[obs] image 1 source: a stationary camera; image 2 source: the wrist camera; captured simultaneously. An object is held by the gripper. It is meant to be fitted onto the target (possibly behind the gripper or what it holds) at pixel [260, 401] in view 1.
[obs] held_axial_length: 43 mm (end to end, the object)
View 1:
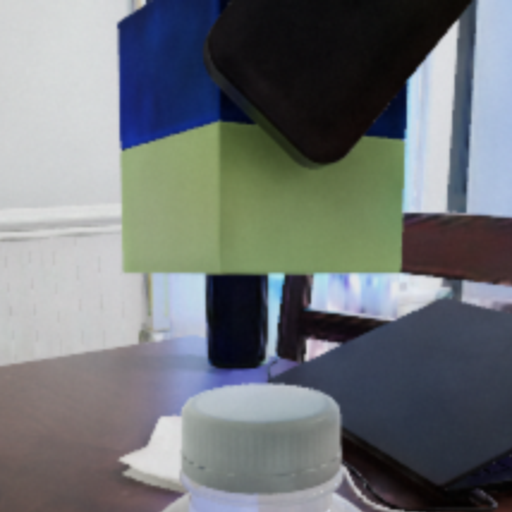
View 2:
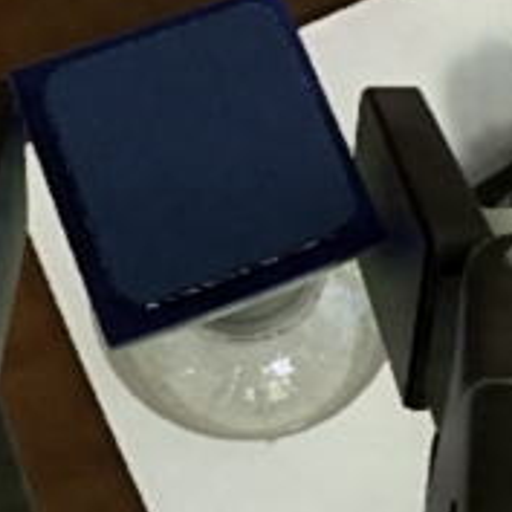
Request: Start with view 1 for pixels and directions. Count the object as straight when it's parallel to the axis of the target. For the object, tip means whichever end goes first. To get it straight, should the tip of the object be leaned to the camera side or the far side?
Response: Lean it 7° to the far side.
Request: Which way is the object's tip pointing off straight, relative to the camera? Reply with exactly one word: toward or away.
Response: toward
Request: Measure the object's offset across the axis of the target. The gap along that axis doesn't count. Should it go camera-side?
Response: No.
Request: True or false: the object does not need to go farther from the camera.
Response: False
